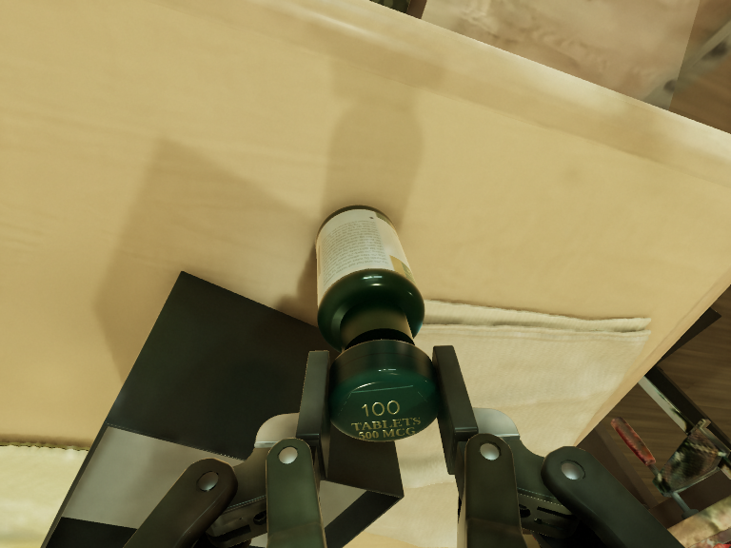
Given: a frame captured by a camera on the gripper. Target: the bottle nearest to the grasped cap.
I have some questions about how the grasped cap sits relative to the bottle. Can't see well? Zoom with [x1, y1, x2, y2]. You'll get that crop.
[300, 270, 460, 430]
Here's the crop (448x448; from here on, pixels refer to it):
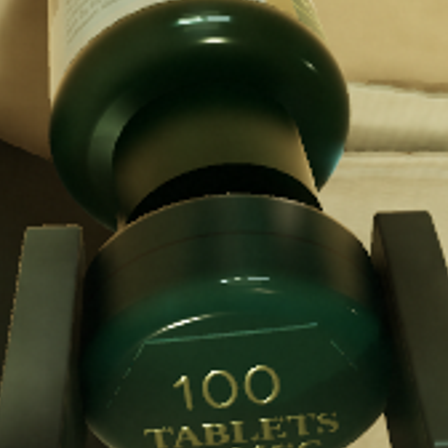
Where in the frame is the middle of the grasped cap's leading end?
(228, 295)
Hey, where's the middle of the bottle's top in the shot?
(223, 241)
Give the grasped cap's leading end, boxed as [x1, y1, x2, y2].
[79, 190, 375, 385]
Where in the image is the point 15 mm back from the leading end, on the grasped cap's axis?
(237, 394)
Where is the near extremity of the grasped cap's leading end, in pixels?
(207, 192)
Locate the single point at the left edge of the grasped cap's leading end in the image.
(82, 315)
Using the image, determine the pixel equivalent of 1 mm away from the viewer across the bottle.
4.8
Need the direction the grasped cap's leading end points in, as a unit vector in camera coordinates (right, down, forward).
[-0.04, -0.58, 0.81]
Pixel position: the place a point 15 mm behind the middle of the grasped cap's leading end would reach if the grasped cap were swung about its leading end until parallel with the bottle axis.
(246, 391)
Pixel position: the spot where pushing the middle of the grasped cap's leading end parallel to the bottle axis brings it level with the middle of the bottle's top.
(212, 213)
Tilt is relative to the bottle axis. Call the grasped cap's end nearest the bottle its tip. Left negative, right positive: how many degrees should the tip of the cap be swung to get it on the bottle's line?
-4°
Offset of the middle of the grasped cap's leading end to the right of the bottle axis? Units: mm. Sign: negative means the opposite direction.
-0.8
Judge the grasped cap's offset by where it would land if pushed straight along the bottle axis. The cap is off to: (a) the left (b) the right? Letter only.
a
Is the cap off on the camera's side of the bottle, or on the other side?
the camera's side
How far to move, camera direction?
6.2 mm away from the camera.
